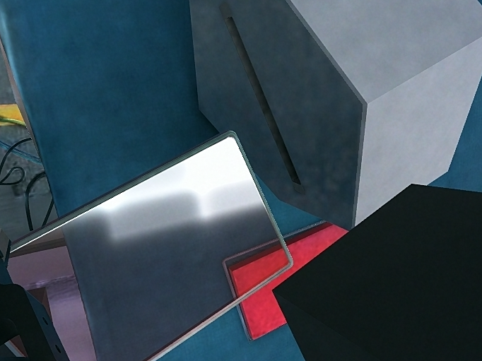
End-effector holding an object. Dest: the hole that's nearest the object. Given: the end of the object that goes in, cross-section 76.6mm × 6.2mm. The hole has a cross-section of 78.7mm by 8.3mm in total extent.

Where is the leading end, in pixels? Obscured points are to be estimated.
[265, 199]

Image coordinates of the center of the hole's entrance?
[265, 107]

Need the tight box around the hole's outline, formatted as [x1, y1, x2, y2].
[224, 15, 301, 185]

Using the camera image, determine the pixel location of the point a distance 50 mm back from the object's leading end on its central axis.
[172, 255]

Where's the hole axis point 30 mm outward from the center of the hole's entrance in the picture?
[207, 139]

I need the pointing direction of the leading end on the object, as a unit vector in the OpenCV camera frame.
[0.84, -0.50, 0.19]

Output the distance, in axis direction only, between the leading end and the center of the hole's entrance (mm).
17.0 mm

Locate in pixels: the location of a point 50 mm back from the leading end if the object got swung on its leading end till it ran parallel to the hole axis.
[172, 255]

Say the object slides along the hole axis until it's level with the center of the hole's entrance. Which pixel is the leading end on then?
[294, 181]

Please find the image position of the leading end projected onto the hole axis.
[232, 125]

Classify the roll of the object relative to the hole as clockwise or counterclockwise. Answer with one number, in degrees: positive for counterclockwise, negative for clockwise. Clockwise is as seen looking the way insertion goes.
0

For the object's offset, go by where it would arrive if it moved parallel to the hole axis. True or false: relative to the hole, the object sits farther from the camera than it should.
True

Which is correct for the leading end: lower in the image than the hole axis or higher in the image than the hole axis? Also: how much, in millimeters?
lower, 36.1 mm

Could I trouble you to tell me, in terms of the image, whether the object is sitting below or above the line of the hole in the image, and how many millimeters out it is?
Below, 36.1 mm

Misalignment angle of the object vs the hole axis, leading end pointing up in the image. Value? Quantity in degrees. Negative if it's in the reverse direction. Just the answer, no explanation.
0

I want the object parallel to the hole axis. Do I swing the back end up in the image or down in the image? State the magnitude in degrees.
0°
